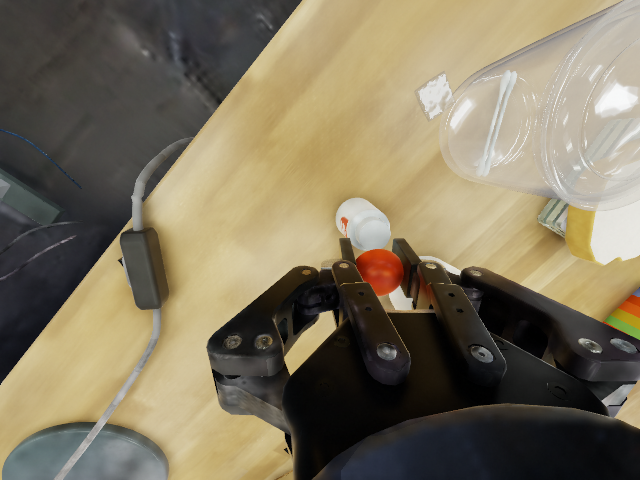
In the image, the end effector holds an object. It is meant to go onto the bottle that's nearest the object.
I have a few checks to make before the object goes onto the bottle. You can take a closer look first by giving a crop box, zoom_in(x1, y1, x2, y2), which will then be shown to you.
zoom_in(320, 190, 440, 310)
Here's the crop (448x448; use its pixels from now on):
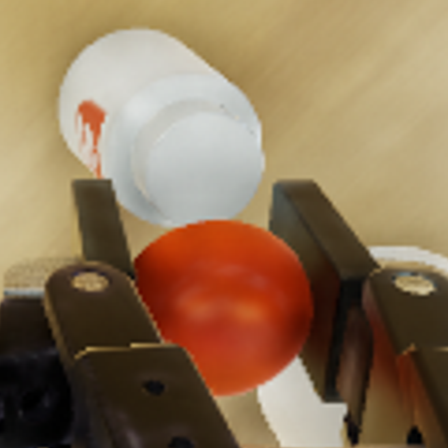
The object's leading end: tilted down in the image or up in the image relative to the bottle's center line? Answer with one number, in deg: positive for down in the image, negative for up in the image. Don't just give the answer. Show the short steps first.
Leading end at (210, 298)
10 mm back along its center line: (222, 336)
If it were straight, that would be at (233, 327)
The difference has a component of 8.7 px down in the image
At about 5.97 px/mm, that's 8.7 / 5.97 = 1.5 mm
Its rear end leans asin(1.5 / 10) = 9° that way, so its leading end points up in the image
So: -9
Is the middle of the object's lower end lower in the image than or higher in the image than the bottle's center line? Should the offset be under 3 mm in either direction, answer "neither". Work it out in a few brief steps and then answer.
Leading end at (210, 298), bottle at (205, 172)
Gap along the axis ≈ 22.4 mm
Pushed straight on, it lands at (168, 244)
Its miss has a component of 70.5 px down in the image
Scale that way ≈ 5.21 px/mm
Offset = 70.5 / 5.21 = 13.5 mm
So: lower
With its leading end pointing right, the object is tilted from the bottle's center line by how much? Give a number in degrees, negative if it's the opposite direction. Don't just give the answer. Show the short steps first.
Leading end at (210, 298)
10 mm back along its center line: (222, 336)
If it were straight, that would be at (233, 327)
The difference has a component of 9.3 px left
At about 6.43 px/mm, that's 9.3 / 6.43 = 1.4 mm
Its rear end leans asin(1.4 / 10) = 8° that way, so its leading end points right
So: 8
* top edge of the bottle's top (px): (210, 111)
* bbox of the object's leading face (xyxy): [116, 217, 305, 372]
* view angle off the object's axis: 36°
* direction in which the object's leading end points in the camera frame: [0.02, -0.47, 0.89]
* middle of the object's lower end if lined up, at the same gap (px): (254, 217)
